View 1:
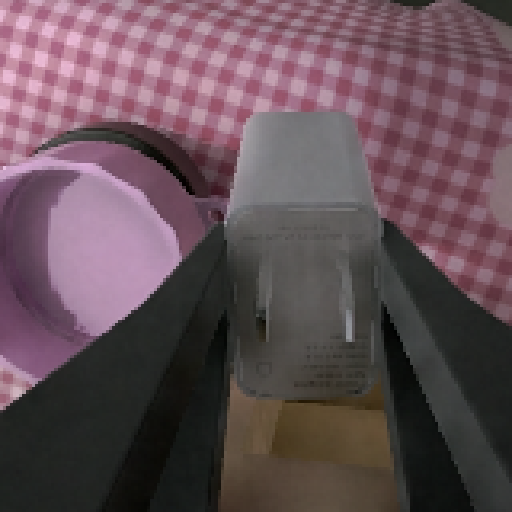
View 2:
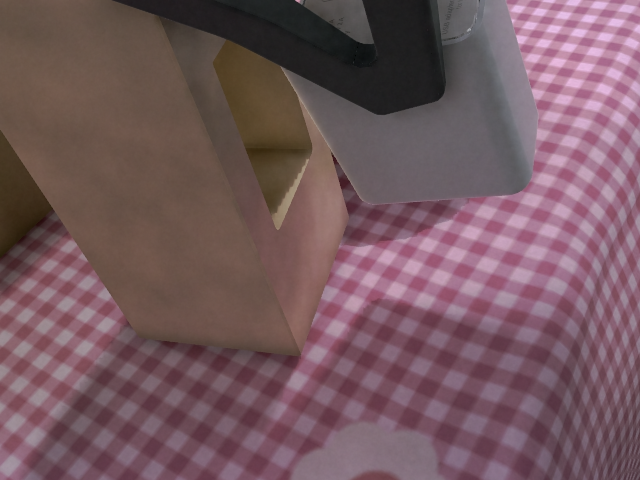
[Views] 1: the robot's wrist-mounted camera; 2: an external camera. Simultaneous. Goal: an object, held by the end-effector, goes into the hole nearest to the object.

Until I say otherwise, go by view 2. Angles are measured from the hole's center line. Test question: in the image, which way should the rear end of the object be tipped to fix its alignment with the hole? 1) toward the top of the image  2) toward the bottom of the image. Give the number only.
2

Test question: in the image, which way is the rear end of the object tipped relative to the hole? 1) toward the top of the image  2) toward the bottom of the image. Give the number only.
1

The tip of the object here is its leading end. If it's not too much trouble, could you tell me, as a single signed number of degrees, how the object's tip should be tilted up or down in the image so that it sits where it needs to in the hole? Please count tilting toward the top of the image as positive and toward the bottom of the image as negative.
+7°

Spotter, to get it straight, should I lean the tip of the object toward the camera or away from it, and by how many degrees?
Toward the camera, 6°

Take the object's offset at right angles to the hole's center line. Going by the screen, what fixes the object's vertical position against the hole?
Bring it lower

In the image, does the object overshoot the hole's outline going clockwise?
No.

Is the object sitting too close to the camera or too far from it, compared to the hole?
Too far

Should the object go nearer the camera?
Yes
